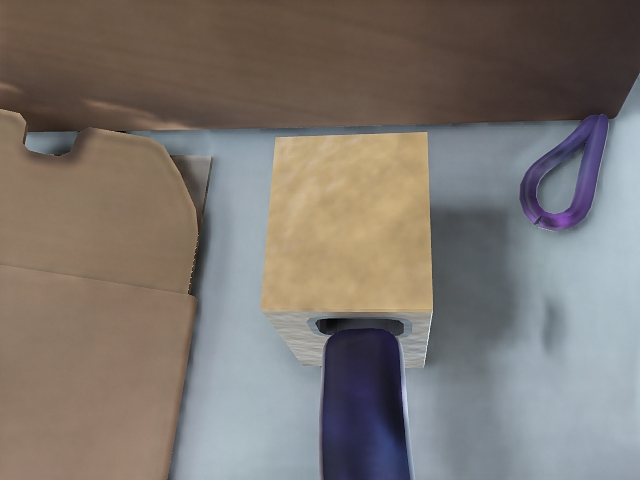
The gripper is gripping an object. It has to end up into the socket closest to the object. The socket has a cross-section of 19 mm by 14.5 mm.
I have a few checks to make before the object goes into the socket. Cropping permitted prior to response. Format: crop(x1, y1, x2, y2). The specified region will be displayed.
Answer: crop(220, 240, 460, 480)
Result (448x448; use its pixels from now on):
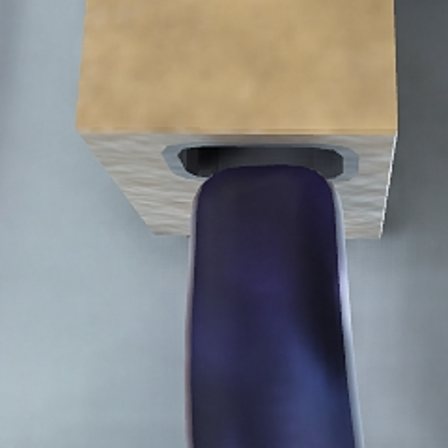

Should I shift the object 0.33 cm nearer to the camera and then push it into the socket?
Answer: Not yet. That move goes the wrong way. Tilt the object's tail end 3 degrees to the left and 7 degrees further from the camera, pivoting on its leading end. Shift the object 0.33 cm further from the camera. Then push it straight in.

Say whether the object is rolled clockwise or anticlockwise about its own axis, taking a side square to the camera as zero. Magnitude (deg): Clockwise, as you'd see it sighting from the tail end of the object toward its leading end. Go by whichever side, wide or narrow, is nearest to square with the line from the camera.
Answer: Anticlockwise, 2 degrees
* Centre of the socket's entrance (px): (261, 163)
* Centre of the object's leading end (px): (265, 175)
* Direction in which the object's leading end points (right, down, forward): [0.00, -0.86, 0.52]
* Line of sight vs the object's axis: 68 degrees
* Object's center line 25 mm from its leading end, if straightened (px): (260, 409)
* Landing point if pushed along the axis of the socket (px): (265, 156)
